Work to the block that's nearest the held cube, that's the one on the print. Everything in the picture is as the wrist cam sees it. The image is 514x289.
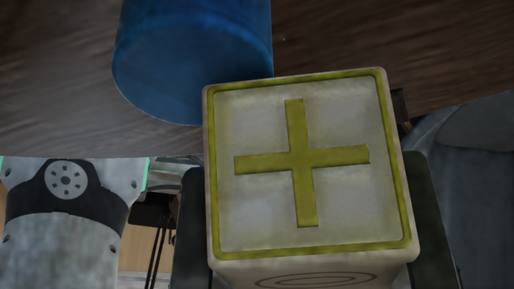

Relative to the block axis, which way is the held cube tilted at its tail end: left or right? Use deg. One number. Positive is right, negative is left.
1
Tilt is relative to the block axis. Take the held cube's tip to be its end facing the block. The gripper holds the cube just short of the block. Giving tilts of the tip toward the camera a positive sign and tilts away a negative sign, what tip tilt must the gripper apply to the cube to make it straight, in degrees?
-9°
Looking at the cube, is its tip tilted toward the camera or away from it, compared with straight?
toward
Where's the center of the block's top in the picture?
(193, 81)
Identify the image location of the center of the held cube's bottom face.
(296, 115)
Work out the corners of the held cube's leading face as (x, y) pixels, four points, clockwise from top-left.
(198, 78), (386, 60), (372, 143), (232, 154)
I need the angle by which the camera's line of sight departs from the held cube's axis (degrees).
63°
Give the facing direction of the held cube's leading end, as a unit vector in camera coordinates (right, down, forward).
[-0.03, -0.91, 0.41]
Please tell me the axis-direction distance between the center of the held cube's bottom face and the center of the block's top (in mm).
5.3 mm
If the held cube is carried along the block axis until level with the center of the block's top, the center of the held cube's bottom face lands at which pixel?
(295, 92)
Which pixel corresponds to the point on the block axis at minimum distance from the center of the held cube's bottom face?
(192, 104)
